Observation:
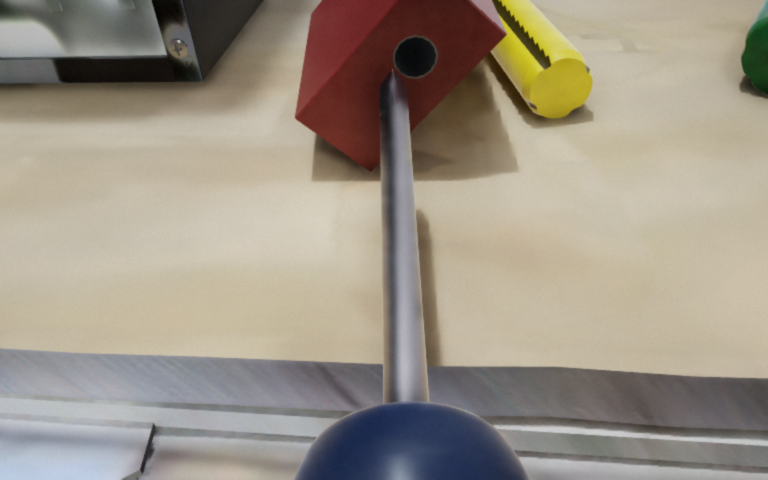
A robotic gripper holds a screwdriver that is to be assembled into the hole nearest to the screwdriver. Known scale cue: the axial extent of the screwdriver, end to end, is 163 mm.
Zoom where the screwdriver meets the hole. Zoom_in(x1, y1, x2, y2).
zoom_in(290, 0, 510, 220)
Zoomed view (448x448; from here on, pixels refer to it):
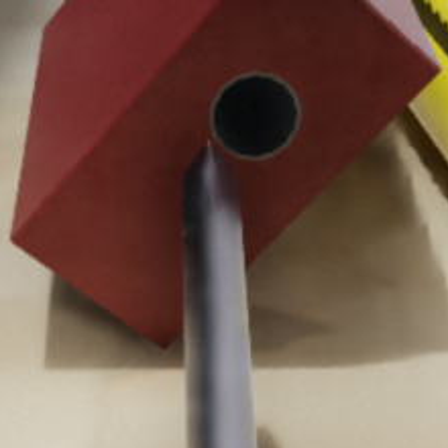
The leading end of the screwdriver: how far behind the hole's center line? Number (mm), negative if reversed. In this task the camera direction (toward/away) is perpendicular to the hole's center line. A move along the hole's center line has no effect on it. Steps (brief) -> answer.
Leading end at x=208, y=146, hole at x=255, y=117
Gap along the axis ≈ 10.5 mm
Pushed straight in, it lands at x=204, y=98
Its miss has a component of 25.6 px toward the viewer
Scale that way ≈ 10.29 px/mm
Offset = 25.6 / 10.29 = 2.5 mm
So: -2.5
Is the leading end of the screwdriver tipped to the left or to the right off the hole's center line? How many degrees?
Right, 2°
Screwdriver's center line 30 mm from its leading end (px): x=216, y=357
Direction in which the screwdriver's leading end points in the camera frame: [-0.01, -0.68, 0.74]
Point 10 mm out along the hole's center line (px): x=262, y=163
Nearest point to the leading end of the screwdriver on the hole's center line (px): x=263, y=166
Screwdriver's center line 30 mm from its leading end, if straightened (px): x=225, y=332
